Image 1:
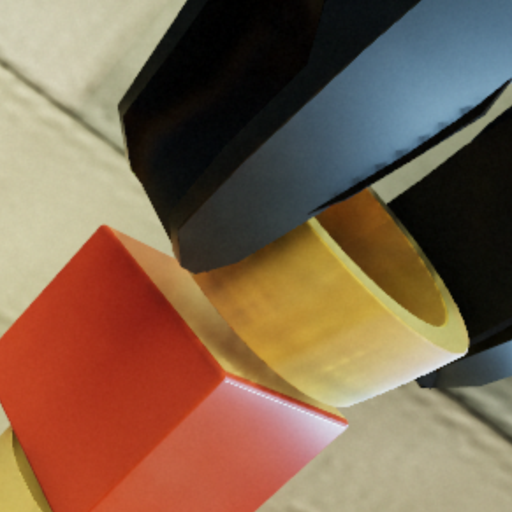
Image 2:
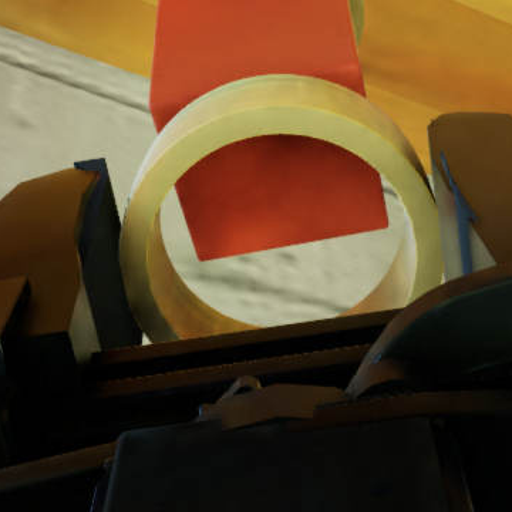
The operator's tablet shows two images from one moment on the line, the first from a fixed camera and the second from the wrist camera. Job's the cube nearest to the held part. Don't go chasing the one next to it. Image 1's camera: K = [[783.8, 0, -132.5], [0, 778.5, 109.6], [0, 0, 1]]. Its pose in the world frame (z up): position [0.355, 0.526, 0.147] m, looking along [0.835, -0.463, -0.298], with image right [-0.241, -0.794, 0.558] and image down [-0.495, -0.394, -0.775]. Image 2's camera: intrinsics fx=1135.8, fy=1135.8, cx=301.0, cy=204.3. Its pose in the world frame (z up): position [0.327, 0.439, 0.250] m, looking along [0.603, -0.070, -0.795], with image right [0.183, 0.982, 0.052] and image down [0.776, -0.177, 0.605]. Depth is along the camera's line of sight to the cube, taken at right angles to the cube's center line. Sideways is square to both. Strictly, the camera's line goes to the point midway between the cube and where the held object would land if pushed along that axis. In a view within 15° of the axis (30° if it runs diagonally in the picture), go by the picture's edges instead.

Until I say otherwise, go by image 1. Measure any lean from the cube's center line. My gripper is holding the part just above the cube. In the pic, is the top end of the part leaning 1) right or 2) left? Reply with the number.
1

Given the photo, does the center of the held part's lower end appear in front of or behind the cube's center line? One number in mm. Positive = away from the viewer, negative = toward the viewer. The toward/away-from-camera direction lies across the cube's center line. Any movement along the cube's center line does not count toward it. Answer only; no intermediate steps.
1.0

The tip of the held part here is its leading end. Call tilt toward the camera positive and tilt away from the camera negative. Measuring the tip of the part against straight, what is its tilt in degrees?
-10°

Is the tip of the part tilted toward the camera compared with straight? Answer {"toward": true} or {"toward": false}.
{"toward": false}
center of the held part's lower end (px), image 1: (251, 264)
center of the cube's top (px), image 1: (221, 317)
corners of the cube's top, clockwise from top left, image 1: (100, 219), (218, 277), (354, 426), (225, 374)
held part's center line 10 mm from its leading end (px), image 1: (315, 226)
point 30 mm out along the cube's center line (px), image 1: (383, 156)
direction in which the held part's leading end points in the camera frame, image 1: [-0.59, 0.61, 0.53]
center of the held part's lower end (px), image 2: (282, 218)
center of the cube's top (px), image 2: (274, 170)
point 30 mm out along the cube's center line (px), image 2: (282, 314)
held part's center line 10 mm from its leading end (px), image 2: (282, 247)
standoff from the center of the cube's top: 8.3 mm
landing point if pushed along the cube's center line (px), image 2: (279, 182)
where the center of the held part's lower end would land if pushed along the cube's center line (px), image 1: (210, 305)

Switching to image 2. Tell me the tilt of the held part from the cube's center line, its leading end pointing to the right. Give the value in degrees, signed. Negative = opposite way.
1
